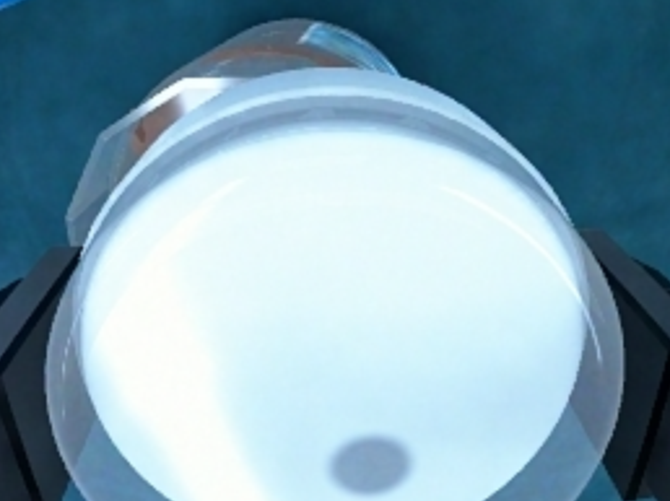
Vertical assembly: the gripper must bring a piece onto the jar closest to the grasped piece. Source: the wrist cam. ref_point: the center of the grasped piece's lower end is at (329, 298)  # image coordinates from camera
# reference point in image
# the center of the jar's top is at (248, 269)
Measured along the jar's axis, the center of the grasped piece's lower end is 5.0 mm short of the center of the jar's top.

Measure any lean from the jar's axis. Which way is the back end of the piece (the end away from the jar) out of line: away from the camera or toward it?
Toward it
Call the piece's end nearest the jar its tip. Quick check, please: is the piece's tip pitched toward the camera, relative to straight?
No
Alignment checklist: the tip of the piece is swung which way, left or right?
left
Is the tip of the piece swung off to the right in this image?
No.
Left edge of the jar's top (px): (66, 221)
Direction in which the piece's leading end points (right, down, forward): [-0.01, -0.34, 0.94]
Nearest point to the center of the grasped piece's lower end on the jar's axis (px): (242, 284)
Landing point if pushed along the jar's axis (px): (331, 283)
